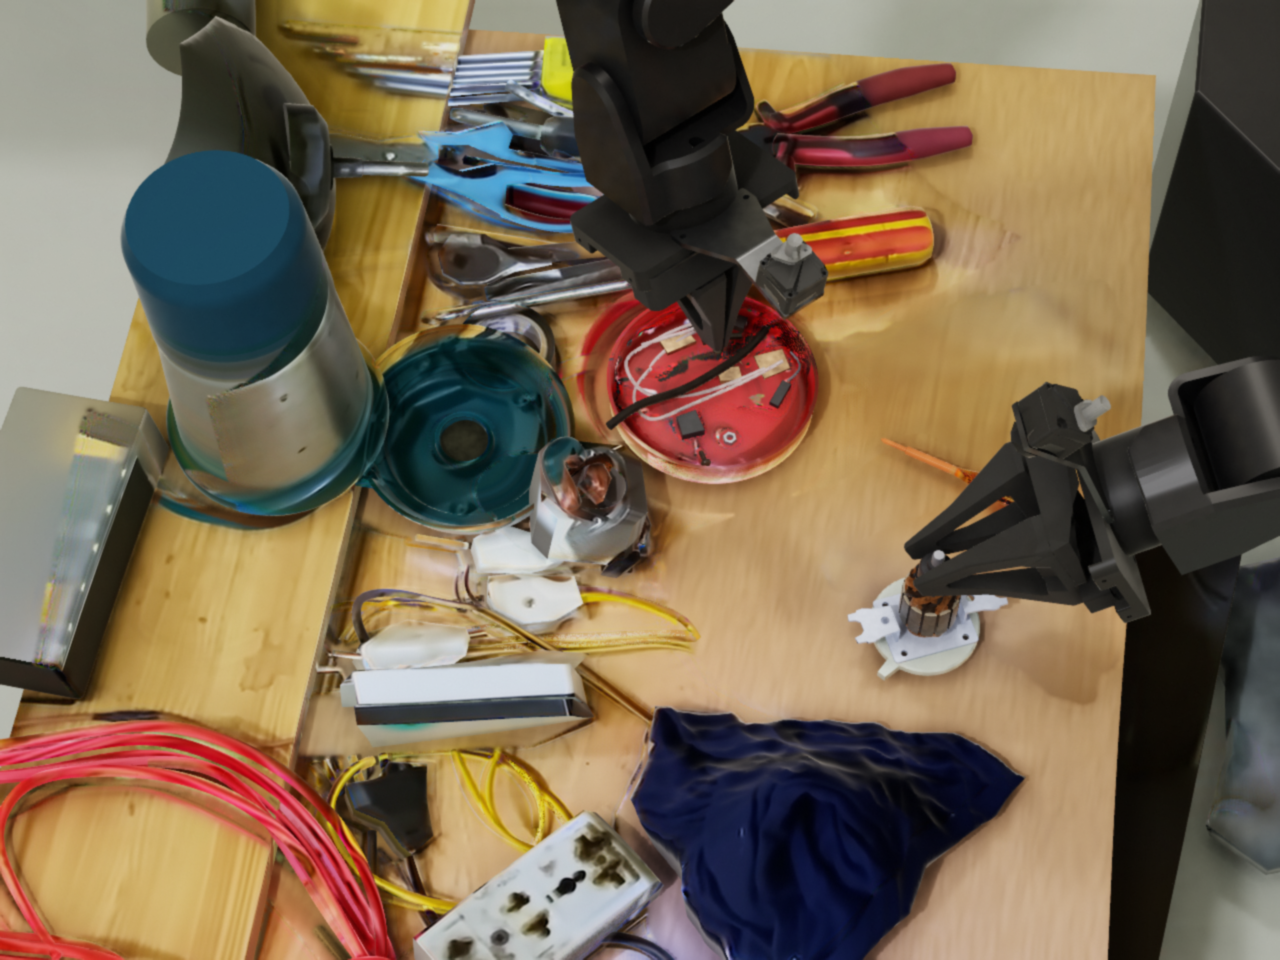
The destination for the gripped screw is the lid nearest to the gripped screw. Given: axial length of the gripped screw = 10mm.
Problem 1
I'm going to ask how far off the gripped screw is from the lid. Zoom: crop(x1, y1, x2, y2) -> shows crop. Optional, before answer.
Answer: crop(510, 80, 930, 500)
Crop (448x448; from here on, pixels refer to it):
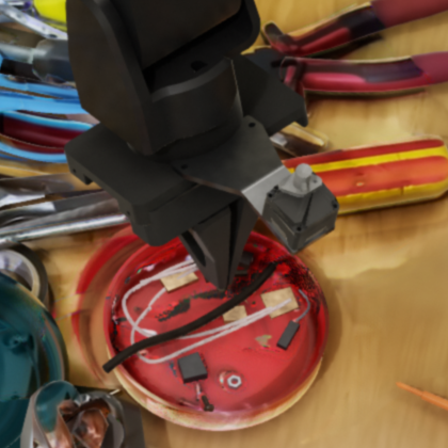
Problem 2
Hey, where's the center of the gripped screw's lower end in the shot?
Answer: x=222, y=289
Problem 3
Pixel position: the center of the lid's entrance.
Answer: x=216, y=319
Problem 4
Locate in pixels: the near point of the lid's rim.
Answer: x=210, y=413
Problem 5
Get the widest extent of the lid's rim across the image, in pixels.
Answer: 219
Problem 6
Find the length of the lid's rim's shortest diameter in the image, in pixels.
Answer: 181
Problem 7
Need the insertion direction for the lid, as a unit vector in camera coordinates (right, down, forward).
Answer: [-0.01, 0.51, 0.86]
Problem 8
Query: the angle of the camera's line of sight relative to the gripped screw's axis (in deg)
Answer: 36
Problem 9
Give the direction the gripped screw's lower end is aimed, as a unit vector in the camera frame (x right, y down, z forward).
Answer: [0.03, 0.55, 0.83]
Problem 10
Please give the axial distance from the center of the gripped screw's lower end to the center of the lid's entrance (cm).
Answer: 0.30
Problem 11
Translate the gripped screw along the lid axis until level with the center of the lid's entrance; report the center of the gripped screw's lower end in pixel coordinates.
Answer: x=221, y=292
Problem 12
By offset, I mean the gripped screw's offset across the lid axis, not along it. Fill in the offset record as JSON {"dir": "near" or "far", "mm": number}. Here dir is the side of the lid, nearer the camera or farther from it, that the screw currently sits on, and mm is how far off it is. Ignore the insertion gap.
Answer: {"dir": "far", "mm": 16.1}
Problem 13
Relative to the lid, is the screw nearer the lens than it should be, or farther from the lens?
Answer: Farther
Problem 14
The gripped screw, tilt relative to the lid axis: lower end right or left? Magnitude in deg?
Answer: Hard to tell from this view: probably between 16° left and 26° right. I'd look again from closer, or from another side.
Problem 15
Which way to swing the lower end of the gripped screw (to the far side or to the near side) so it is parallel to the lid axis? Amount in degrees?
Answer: Unclear from this view: somewhere between 4° to the near side and 39° to the far side. I'd look again from closer, or from another side.
